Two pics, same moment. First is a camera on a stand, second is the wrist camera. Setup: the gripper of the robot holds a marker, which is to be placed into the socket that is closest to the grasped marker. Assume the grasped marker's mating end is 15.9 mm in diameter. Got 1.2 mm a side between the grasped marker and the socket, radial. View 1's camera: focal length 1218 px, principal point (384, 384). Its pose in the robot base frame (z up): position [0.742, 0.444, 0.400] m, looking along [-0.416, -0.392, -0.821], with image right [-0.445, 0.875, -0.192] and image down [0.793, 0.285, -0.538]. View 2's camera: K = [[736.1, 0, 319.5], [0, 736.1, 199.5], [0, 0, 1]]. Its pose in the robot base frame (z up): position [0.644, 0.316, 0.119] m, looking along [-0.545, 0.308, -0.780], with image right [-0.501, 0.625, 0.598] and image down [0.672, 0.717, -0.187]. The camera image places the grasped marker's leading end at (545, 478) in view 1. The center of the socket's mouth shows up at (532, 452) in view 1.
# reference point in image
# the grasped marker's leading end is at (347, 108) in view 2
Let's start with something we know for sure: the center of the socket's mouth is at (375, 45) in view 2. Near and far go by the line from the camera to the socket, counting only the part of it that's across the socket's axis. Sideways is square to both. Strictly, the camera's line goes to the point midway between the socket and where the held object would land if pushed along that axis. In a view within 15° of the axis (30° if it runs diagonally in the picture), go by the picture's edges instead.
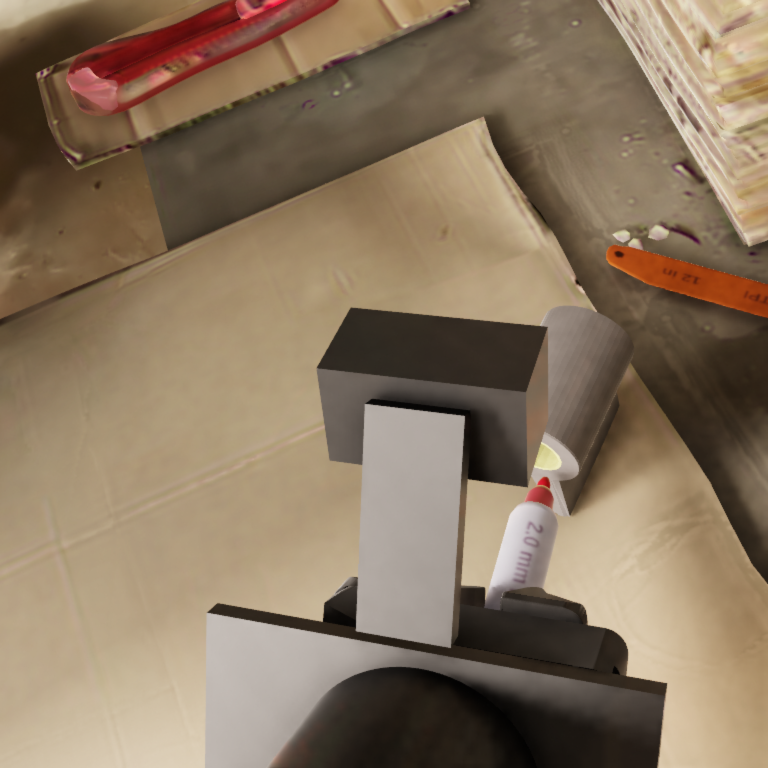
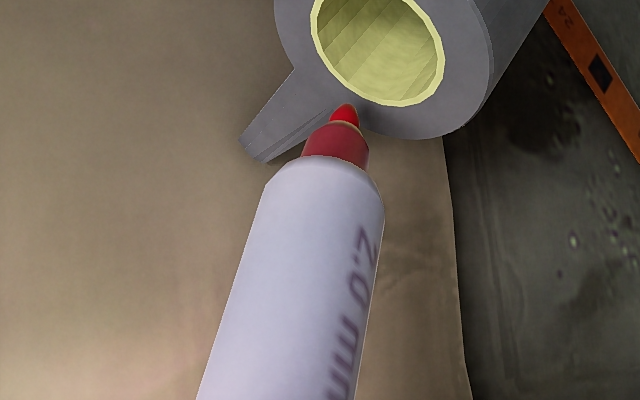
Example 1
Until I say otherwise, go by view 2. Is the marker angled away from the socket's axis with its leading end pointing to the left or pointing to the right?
left
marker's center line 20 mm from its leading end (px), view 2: (322, 211)
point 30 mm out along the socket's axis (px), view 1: (495, 529)
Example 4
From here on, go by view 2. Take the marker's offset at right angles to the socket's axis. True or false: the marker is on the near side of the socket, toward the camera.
False
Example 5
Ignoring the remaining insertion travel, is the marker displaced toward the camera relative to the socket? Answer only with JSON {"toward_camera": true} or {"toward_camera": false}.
{"toward_camera": false}
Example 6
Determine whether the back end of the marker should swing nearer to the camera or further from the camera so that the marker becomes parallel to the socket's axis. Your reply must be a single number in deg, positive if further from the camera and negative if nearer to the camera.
11
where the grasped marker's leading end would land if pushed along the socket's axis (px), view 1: (549, 469)
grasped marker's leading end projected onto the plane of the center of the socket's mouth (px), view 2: (358, 94)
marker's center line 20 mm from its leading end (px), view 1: (533, 523)
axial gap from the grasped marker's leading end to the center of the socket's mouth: 0.0033 m
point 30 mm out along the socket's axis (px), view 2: (253, 192)
